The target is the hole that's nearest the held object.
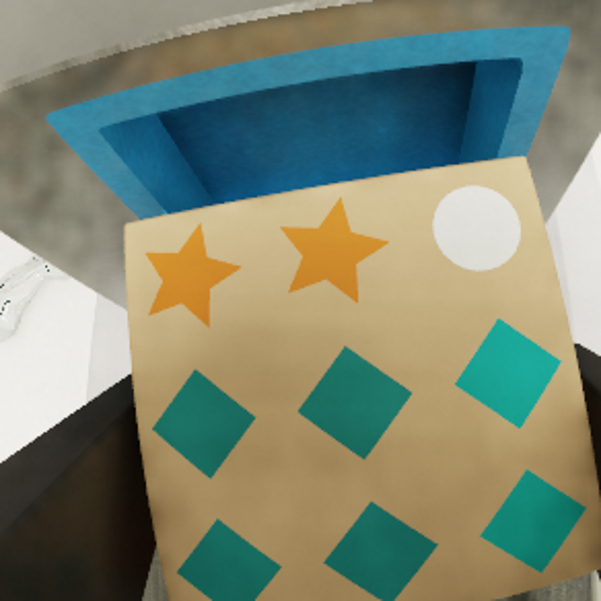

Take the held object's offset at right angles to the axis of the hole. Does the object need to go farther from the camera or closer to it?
Closer to the camera, by 7 mm.
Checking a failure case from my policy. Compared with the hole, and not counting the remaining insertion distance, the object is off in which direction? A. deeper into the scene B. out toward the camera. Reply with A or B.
A
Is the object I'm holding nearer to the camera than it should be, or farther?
It's farther than it should be.
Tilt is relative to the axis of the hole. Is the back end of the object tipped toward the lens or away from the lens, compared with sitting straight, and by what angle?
Away from the lens, 5°
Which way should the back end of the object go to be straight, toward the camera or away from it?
Toward the camera, by 5°.
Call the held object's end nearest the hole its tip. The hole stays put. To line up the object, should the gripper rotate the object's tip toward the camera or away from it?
Rotate the tip 5° away from the camera.
